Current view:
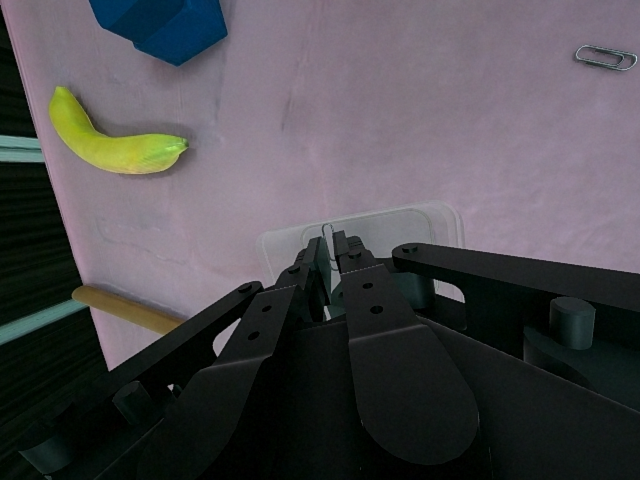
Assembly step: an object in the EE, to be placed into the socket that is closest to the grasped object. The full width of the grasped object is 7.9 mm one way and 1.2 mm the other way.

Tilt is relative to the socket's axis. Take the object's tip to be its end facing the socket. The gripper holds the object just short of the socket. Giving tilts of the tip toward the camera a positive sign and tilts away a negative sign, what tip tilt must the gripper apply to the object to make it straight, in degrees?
-12°

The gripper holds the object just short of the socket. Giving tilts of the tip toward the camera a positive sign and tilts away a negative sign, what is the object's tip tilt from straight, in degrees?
+12°

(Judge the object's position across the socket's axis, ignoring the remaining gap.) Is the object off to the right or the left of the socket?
It's off to the left.

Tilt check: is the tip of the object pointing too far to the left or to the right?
left
